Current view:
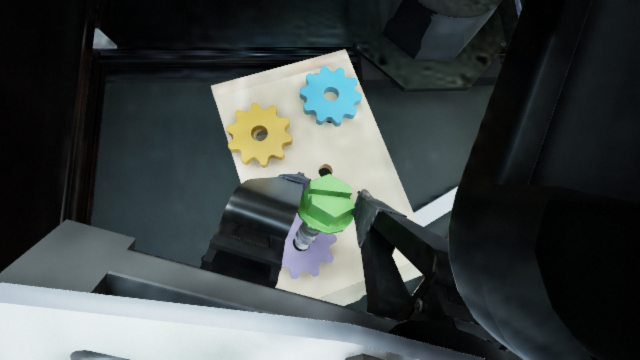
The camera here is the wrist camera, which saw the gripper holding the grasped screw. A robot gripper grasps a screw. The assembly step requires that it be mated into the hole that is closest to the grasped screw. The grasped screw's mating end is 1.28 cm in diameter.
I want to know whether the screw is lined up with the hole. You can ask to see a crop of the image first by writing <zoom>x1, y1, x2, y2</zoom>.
<zoom>240, 190, 340, 290</zoom>
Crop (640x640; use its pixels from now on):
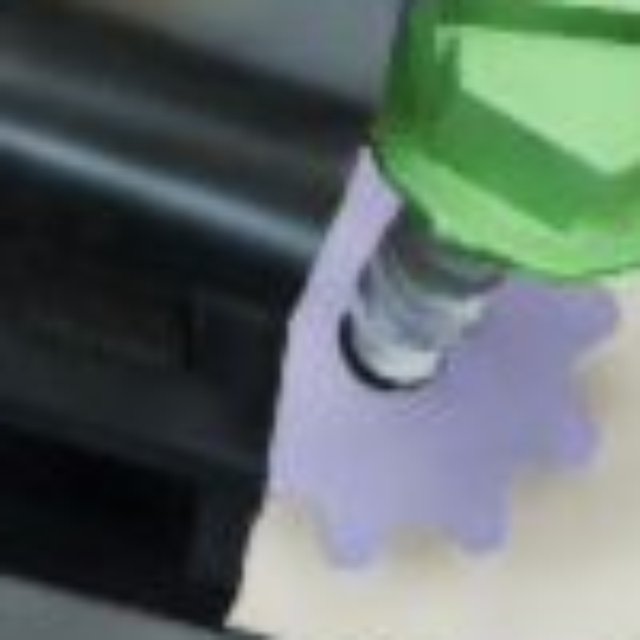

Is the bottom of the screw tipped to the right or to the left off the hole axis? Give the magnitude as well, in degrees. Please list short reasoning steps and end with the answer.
Bottom at (398, 333)
50 mm back along its center line: (559, 90)
If it were straight, that would be at (407, 316)
The difference has a component of 155.0 px to the right
At about 11.93 px/mm, that's 155.0 / 11.93 = 13.0 mm
Its rear end leans asin(13.0 / 50) = 15° that way, so its bottom points to the left
So: 15° left

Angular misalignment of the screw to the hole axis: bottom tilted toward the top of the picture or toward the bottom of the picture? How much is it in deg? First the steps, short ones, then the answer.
Bottom at (398, 333)
50 mm back along its center line: (559, 90)
If it were straight, that would be at (407, 316)
The difference has a component of 233.3 px toward the top of the picture
At about 12.0 px/mm, that's 233.3 / 12.0 = 19.4 mm
Its rear end leans asin(19.4 / 50) = 23° that way, so its bottom points toward the bottom of the picture
So: 23° down

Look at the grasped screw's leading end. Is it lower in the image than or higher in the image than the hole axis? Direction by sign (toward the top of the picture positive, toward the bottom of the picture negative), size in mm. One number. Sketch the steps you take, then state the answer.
Bottom at (398, 333), hole at (394, 334)
Gap along the axis ≈ 25.5 mm
Pushed straight in, it lands at (395, 339)
Its miss has a component of 4.9 px toward the bottom of the picture
Scale that way ≈ 8.64 px/mm
Offset = 4.9 / 8.64 = 0.6 mm
So: -0.6
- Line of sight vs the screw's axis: 30°
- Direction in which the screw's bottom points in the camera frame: [-0.32, 0.57, 0.75]
